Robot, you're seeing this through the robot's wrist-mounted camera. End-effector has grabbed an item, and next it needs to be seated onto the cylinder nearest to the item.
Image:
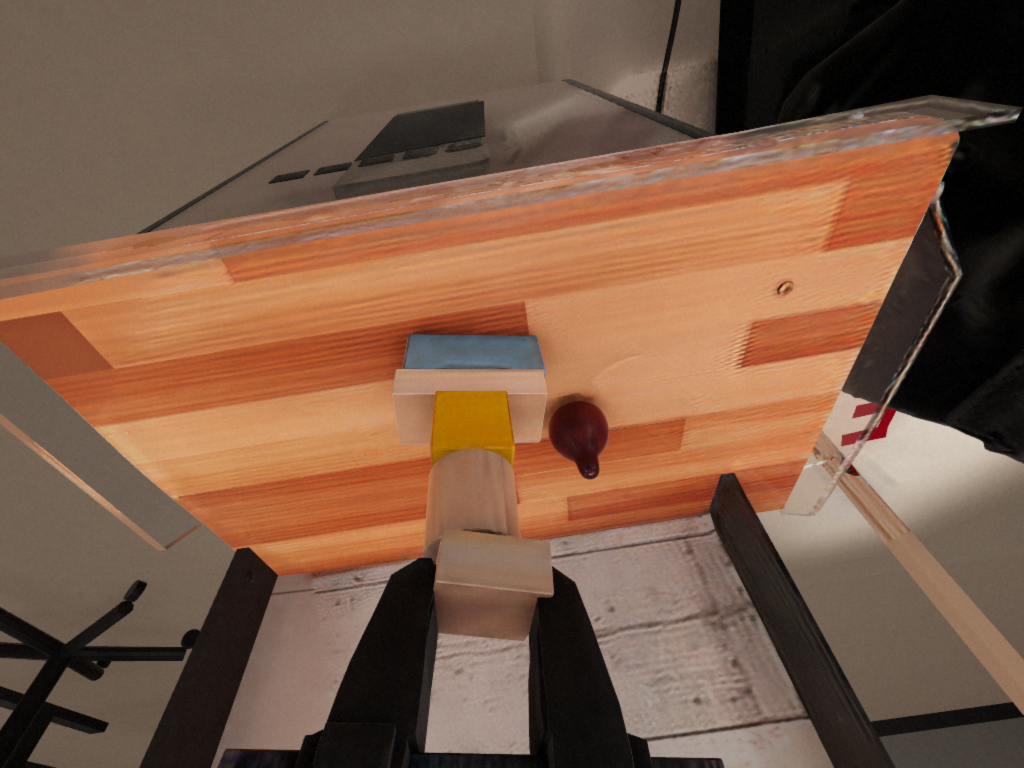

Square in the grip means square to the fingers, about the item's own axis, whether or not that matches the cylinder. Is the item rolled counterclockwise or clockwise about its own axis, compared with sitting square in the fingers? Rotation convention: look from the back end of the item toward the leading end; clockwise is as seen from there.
Clockwise

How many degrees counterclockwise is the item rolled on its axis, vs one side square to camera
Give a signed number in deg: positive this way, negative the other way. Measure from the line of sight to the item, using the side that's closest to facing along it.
-9

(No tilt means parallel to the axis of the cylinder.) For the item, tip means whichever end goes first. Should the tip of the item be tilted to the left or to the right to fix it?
The tip should be tilted to the left.

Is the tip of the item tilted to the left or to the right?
The tip is tilted to the right.

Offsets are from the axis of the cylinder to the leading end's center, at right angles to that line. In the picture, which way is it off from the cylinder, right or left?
right

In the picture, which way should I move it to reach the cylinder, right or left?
left

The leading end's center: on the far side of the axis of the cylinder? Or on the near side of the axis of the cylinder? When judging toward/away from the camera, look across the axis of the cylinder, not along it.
Near side
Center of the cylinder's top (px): [473, 557]
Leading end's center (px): [487, 561]
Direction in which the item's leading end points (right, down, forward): [0.00, -0.63, 0.78]
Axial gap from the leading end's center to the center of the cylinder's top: 2.4 mm
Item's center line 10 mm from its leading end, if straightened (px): [489, 596]
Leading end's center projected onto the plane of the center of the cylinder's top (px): [487, 553]
